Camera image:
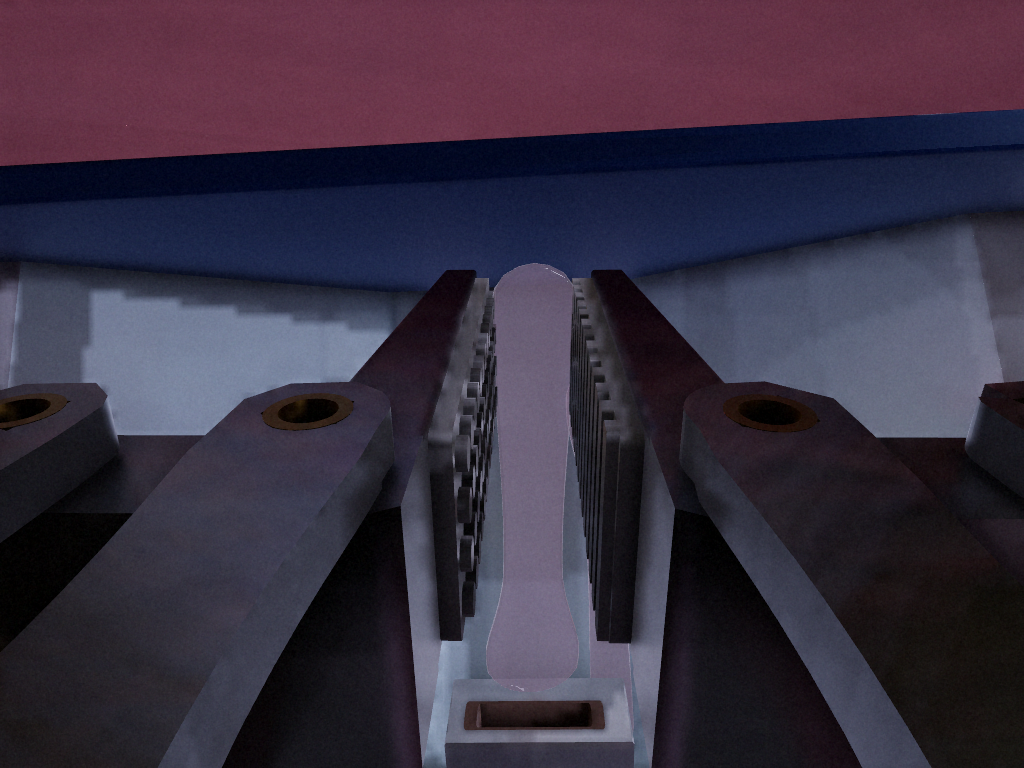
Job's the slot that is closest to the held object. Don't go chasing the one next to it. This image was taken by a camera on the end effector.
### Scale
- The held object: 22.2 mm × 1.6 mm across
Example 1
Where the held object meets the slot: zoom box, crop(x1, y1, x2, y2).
crop(250, 248, 770, 768)
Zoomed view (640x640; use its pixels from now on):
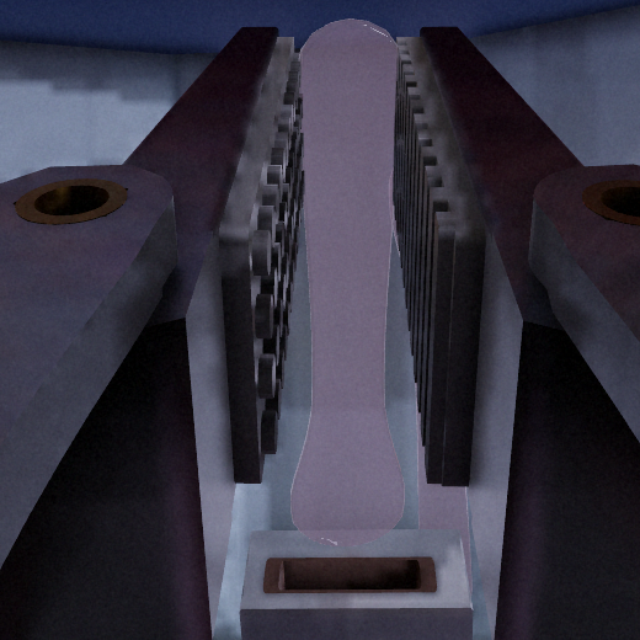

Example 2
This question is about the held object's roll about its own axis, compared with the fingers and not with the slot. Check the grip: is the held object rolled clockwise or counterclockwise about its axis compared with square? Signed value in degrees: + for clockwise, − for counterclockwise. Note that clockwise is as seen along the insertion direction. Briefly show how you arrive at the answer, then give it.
Across its leading end, its midline runs from (324, 545) to (370, 542)
Square in the fingers, that would run from (324, 543) to (370, 544)
So it's rolled about 4° counterclockwise
Answer: -4

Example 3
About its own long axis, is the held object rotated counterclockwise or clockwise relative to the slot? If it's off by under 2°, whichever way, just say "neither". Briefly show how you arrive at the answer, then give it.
Across its leading end, its midline runs from (324, 545) to (370, 542)
Matched to the slot, that would run from (324, 543) to (370, 544)
So it's rolled about 4° counterclockwise
Answer: counterclockwise

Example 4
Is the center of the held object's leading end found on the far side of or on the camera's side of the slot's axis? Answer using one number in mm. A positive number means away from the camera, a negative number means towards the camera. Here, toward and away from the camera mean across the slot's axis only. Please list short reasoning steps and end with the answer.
Leading end at (347, 543), slot at (349, 574)
Gap along the axis ≈ 0.6 mm
Pushed straight in, it lands at (347, 546)
Its miss has a component of 28.7 px away from the camera
Scale that way ≈ 3.84 px/mm
Offset = 28.7 / 3.84 = 7.5 mm
Answer: 7.5

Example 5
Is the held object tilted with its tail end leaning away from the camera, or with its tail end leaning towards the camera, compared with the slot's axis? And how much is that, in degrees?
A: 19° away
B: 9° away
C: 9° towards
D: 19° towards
D

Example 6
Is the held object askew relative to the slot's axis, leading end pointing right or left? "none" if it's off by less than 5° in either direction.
none

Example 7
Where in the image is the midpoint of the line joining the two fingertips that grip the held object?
(349, 125)

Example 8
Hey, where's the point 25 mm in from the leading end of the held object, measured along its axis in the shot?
(347, 477)

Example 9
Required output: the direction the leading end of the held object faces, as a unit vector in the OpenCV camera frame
[0.02, 0.77, 0.63]

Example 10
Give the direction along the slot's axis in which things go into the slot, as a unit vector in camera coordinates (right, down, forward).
[0.04, 0.94, 0.34]

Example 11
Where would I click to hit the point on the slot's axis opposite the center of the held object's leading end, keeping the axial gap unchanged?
(349, 572)
